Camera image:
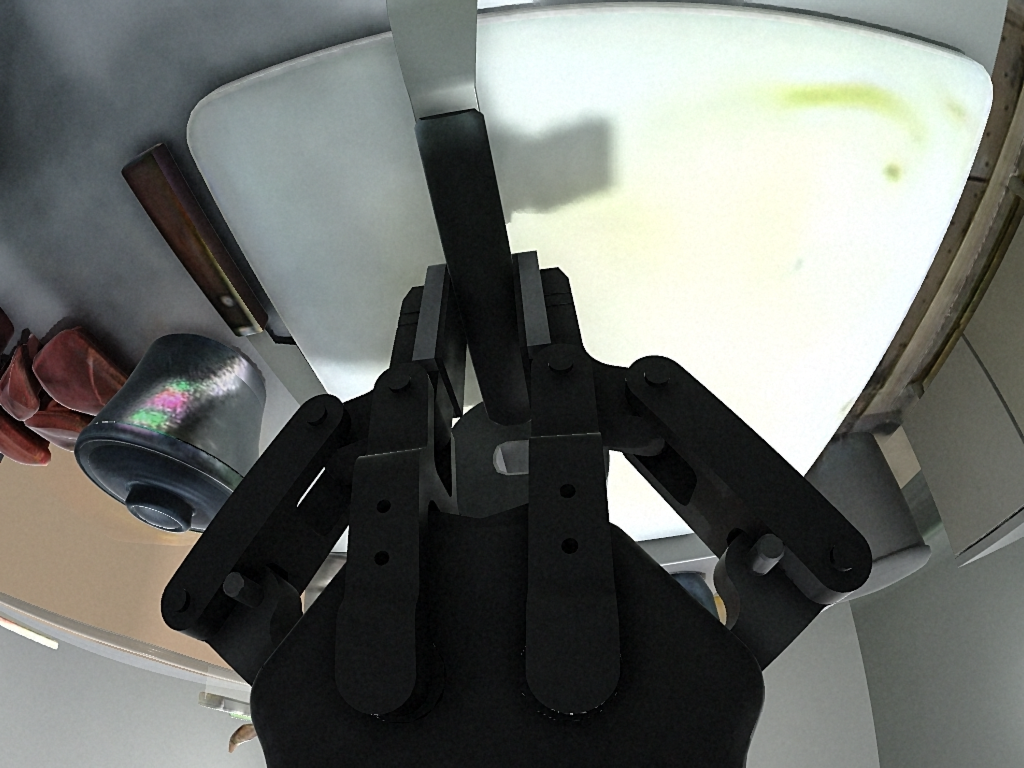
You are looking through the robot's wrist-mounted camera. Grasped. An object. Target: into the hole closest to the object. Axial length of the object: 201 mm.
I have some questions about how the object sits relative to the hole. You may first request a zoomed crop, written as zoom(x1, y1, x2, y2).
zoom(420, 270, 660, 510)
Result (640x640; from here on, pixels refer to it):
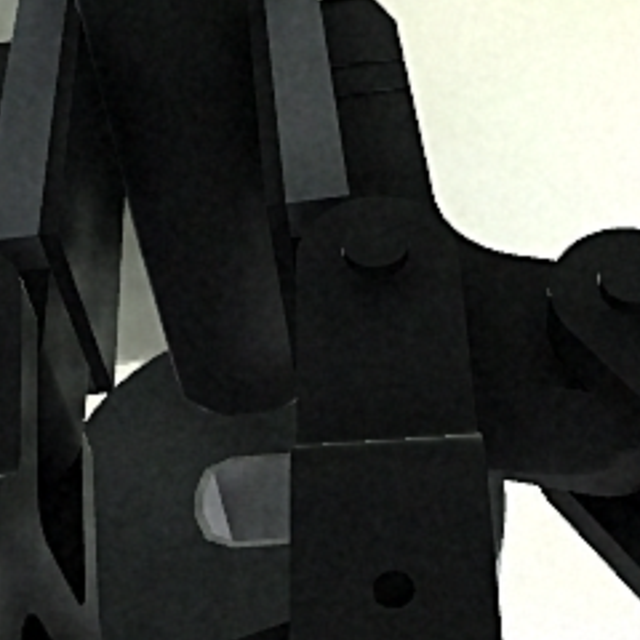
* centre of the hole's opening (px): [274, 498]
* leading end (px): [250, 392]
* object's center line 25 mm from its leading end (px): [220, 255]
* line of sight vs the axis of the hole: 30°
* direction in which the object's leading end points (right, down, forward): [0.14, 0.67, 0.73]
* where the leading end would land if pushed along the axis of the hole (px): [261, 447]
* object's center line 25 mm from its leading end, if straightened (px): [224, 266]
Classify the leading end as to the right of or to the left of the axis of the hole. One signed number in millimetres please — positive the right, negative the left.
0
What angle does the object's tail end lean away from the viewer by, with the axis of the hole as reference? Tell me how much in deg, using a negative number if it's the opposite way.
4
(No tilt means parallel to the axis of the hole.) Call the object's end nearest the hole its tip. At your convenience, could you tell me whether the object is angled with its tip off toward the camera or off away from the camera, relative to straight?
Toward
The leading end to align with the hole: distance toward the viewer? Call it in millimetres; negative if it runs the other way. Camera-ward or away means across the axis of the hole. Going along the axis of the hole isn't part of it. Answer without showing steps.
8
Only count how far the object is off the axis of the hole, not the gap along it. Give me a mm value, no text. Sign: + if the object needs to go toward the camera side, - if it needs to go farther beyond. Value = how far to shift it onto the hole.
8
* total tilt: 4°
